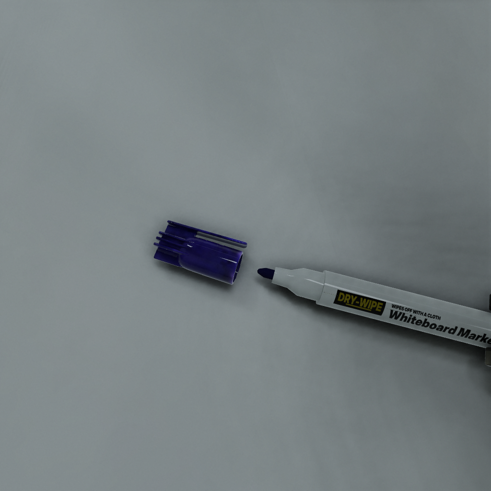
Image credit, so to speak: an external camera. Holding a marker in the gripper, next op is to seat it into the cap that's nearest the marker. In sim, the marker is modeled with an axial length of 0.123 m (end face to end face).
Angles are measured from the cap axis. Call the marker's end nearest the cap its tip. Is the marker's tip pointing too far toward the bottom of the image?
Yes

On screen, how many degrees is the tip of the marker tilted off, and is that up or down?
4°, down

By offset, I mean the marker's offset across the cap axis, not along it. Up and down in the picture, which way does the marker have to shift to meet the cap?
Down

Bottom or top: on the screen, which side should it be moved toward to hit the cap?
bottom

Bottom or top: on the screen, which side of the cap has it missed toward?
top
